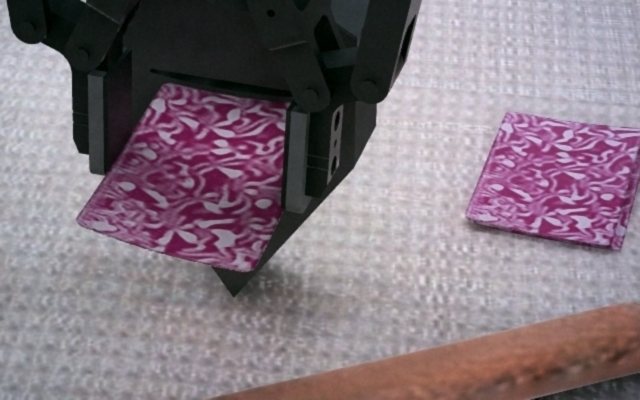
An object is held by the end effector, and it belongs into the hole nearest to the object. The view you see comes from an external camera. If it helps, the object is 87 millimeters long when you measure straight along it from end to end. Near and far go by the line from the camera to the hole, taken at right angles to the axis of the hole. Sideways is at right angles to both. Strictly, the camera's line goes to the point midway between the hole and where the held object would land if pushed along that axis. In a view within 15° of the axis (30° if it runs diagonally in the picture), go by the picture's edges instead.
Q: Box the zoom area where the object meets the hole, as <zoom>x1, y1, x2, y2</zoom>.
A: <zoom>110, 0, 420, 310</zoom>
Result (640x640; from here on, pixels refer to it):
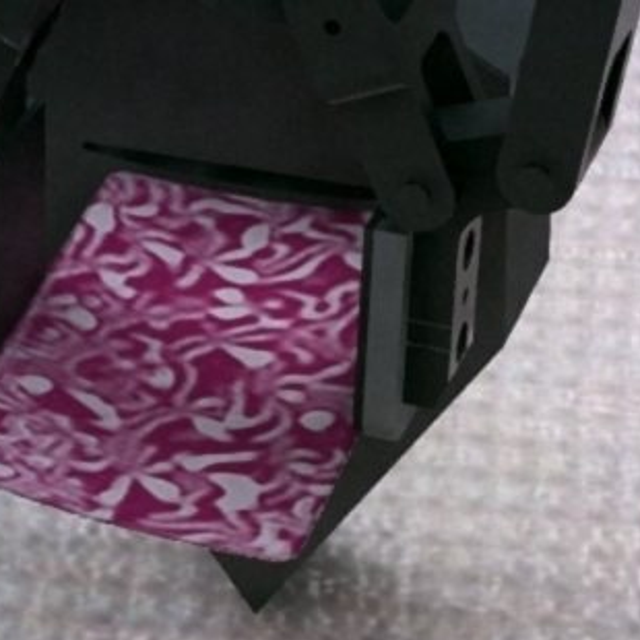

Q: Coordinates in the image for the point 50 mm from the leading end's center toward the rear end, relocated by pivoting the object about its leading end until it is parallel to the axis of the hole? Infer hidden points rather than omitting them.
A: (181, 349)

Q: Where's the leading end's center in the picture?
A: (279, 196)

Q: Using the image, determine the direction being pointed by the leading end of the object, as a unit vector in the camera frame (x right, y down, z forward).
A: [0.26, -0.59, 0.76]

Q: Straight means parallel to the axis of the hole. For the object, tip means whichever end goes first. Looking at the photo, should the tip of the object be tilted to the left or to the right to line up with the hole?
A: To the right.

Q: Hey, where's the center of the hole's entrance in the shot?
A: (250, 177)

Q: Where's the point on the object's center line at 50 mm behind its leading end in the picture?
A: (185, 376)

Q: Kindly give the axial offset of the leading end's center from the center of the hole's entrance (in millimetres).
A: 3 mm

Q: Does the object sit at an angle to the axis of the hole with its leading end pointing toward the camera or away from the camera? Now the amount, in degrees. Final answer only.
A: toward, 5°

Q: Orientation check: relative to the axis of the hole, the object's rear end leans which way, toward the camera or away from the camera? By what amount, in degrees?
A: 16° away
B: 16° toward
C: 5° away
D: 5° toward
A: C

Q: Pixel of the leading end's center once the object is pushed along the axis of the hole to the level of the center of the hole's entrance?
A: (285, 187)
